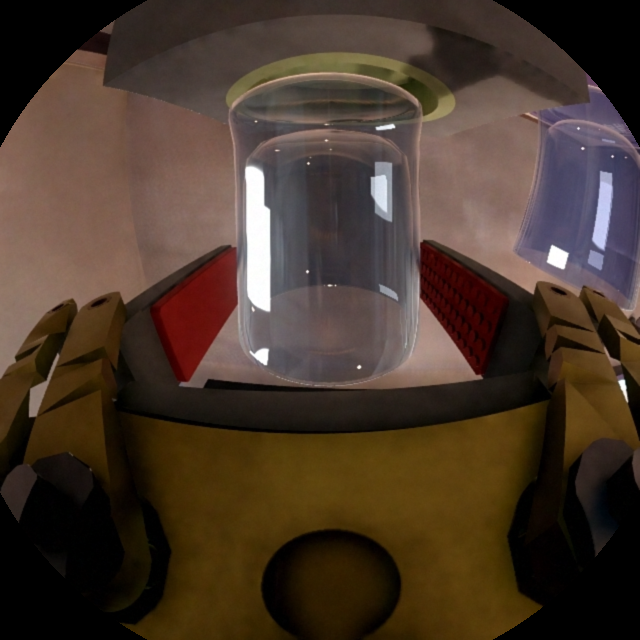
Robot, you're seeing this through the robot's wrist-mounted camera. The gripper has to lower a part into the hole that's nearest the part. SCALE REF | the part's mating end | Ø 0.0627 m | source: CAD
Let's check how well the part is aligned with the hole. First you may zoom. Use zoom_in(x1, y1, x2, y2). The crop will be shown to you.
zoom_in(110, 0, 500, 390)
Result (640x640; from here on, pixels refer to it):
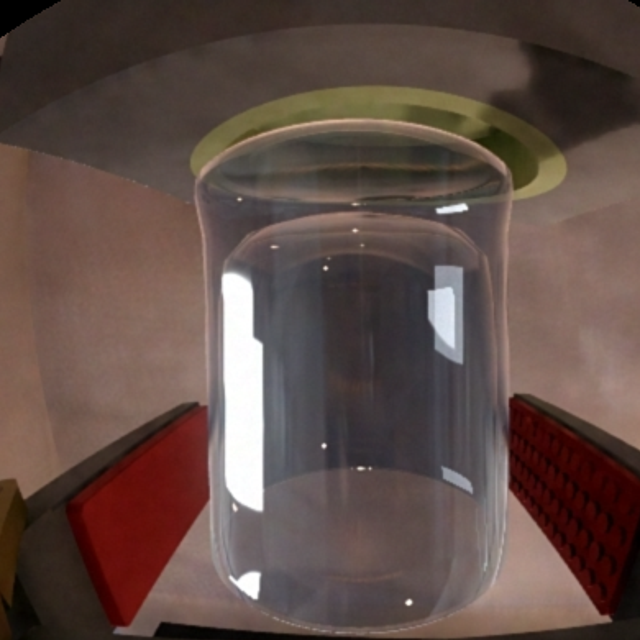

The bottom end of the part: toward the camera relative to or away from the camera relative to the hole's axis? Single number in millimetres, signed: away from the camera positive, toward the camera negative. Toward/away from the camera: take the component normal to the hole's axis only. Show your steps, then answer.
Leading end at (353, 173), hole at (378, 167)
Gap along the axis ≈ 1.7 mm
Pushed straight in, it lands at (353, 166)
Its miss has a component of 1.2 px toward the camera
Scale that way ≈ 1.41 px/mm
Offset = 1.2 / 1.41 = 0.9 mm
Answer: -0.9

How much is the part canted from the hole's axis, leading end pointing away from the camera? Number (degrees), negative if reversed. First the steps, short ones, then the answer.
If it were straight, the part would be seen about 72° from end-on
It's seen about 72° from end-on
Its back end leans 72 - 72 = 0°
Answer: 0

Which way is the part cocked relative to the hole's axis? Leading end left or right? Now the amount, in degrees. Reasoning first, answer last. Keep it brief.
Leading end at (353, 173)
50 mm back along its center line: (358, 396)
If it were straight, that would be at (354, 397)
The difference has a component of 3.5 px right
At about 4.55 px/mm, that's 3.5 / 4.55 = 0.8 mm
Its back end leans asin(0.8 / 50) = 1° that way, so its leading end points left
Answer: left, 1°

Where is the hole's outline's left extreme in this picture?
(226, 178)

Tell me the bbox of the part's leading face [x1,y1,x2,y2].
[196, 113, 509, 204]

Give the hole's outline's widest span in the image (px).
320 px

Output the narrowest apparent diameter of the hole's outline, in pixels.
99 px

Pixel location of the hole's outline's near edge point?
(384, 102)

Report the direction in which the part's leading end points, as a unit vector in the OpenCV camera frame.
[-0.02, -0.85, -0.52]
